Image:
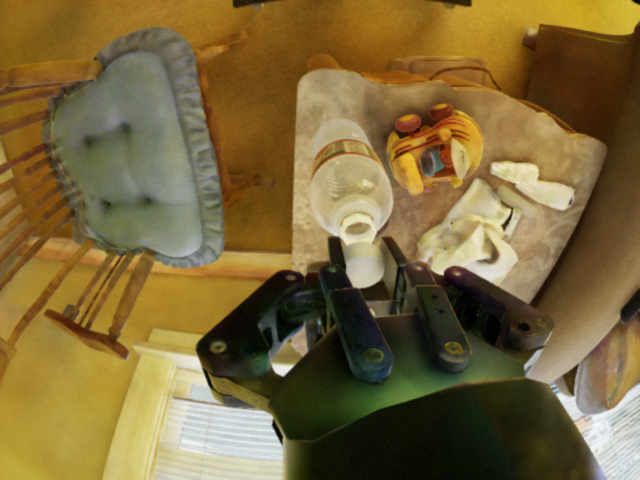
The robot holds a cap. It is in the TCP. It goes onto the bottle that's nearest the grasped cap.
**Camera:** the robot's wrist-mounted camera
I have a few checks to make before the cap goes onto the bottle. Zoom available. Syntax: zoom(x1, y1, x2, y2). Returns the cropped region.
zoom(310, 190, 410, 290)
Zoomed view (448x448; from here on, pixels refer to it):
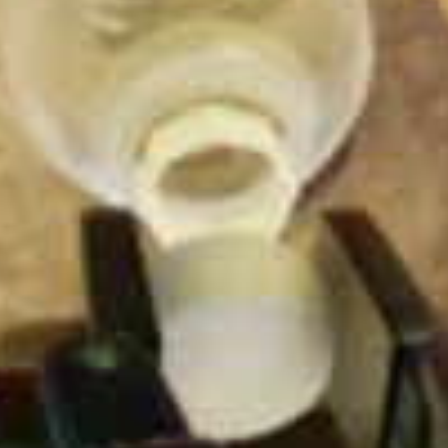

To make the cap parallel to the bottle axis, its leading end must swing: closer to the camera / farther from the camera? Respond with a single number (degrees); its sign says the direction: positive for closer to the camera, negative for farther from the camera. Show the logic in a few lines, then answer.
Leading end at (222, 316)
10 mm back along its center line: (232, 365)
If it were straight, that would be at (230, 367)
The difference has a component of 1.5 px closer to the camera
At about 5.63 px/mm, that's 1.5 / 5.63 = 0.3 mm
Its tail end leans asin(0.3 / 10) = 2° that way, so its leading end points farther from the camera
Answer: +2

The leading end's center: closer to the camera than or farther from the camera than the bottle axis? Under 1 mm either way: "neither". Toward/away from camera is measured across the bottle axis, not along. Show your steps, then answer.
Leading end at (222, 316), bottle at (219, 199)
Gap along the axis ≈ 18.1 mm
Pushed straight on, it lands at (208, 233)
Its miss has a component of 31.3 px farther from the camera
Scale that way ≈ 5.56 px/mm
Offset = 31.3 / 5.56 = 5.6 mm
Answer: Farther

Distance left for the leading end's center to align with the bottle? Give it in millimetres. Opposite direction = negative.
-2.4

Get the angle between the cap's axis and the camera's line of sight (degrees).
40

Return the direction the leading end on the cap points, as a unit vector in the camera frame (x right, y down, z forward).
[-0.02, -0.58, 0.82]

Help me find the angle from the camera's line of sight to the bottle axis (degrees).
37
